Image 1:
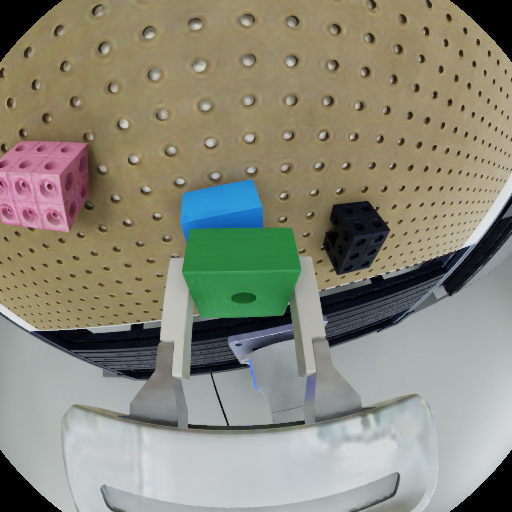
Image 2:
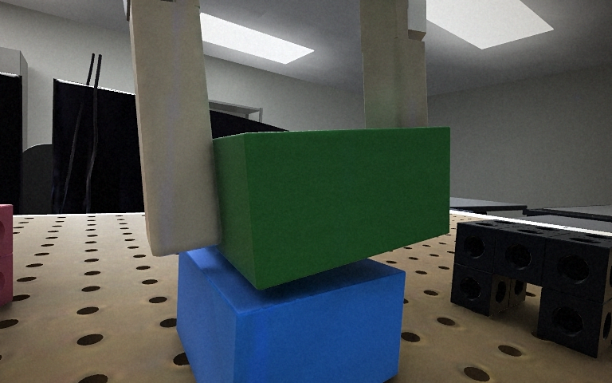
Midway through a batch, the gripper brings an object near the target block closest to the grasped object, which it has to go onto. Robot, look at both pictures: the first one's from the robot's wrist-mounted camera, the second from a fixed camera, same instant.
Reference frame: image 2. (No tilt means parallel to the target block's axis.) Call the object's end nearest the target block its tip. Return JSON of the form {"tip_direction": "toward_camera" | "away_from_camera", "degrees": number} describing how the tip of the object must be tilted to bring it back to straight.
{"tip_direction": "toward_camera", "degrees": 5}
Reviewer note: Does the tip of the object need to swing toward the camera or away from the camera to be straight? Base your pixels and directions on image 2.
The tip needs to swing 5° toward the camera.
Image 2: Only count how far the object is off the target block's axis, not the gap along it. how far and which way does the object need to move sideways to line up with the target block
10.1 mm left
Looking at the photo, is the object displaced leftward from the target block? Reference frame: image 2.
No
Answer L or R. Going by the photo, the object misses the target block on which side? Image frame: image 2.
R
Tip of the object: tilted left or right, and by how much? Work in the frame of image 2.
Right by 7°
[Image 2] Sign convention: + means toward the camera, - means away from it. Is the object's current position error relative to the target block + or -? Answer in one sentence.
The error is -.
